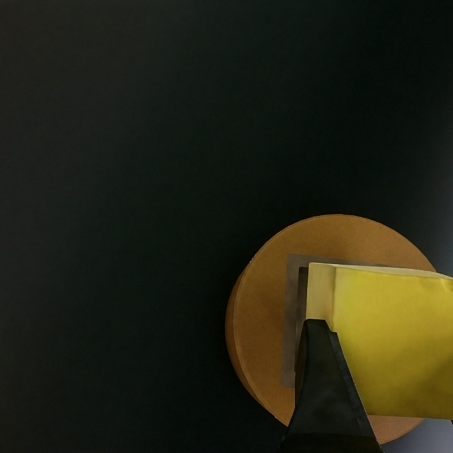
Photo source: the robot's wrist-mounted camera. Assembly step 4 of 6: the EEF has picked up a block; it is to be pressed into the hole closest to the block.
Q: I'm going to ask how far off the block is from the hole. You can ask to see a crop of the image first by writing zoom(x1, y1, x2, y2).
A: zoom(253, 230, 453, 430)
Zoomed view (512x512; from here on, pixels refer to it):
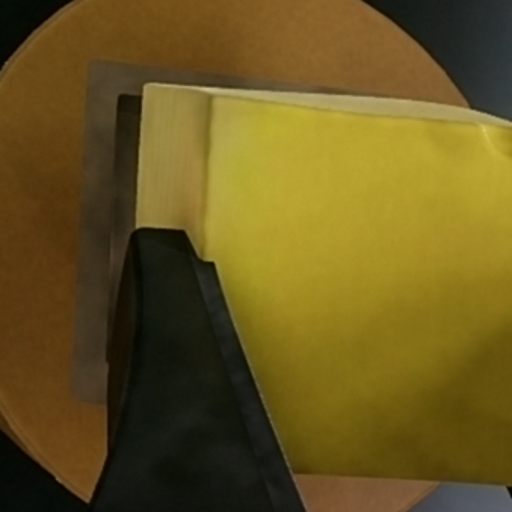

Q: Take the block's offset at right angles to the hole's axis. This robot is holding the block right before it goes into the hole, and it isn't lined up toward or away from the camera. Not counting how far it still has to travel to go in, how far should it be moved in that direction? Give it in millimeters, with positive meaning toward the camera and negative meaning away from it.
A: -2.2 mm

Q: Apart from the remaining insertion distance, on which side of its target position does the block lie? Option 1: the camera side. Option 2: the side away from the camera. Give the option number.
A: 1

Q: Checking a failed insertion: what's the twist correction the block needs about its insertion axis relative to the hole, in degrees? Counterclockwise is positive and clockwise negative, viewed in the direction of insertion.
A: -2°

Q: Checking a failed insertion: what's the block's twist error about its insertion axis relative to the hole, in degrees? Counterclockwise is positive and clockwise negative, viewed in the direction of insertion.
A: 2°

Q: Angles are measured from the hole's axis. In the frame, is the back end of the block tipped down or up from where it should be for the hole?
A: down

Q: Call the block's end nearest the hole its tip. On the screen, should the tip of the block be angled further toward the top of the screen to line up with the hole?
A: No

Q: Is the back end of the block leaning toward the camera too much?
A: Yes

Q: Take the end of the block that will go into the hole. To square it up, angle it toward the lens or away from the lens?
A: Toward the lens

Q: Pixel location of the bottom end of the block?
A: (272, 230)

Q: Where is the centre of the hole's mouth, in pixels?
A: (240, 239)

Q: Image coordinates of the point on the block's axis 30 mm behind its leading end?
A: (361, 287)

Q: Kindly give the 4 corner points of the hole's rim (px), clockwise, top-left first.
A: (115, 93), (365, 117), (371, 391), (105, 370)

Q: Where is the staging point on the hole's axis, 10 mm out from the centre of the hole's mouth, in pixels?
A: (267, 236)

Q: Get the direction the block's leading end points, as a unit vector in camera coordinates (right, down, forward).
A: [0.01, 0.03, 1.00]

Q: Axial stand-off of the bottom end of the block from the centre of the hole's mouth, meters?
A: 0.0175 m

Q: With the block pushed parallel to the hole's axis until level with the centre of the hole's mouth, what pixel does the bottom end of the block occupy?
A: (225, 236)

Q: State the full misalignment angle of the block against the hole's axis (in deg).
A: 14 degrees

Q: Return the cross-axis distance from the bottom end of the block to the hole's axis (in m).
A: 0.0023 m
